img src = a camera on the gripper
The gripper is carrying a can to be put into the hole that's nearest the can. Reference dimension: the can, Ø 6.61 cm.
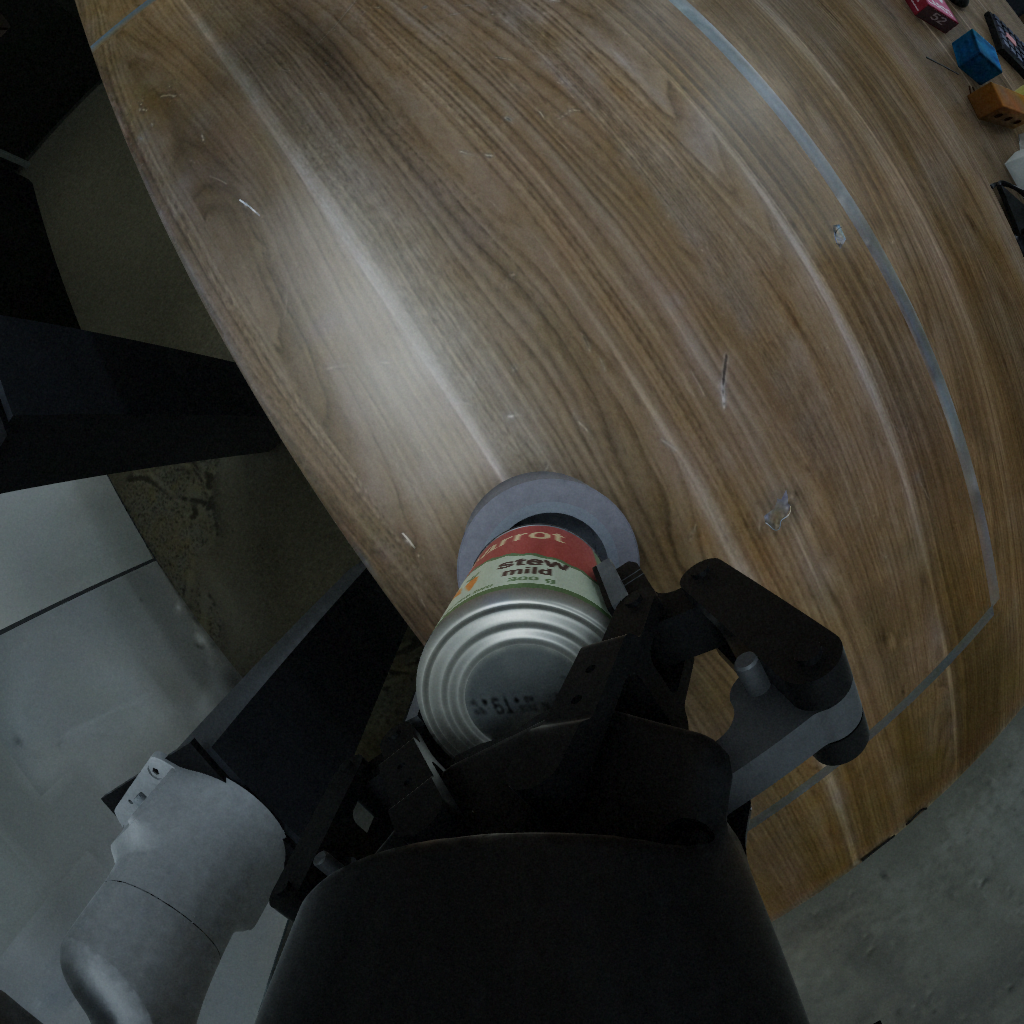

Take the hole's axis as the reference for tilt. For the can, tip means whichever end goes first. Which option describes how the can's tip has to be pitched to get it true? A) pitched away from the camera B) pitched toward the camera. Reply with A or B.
B
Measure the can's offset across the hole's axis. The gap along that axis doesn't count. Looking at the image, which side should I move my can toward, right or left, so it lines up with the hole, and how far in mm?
Right, 8.9 mm
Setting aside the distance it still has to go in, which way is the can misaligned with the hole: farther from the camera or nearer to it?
Nearer
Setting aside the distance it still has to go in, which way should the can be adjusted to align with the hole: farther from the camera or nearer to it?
Farther
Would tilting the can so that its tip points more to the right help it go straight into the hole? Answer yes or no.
no
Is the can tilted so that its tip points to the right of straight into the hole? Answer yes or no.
yes
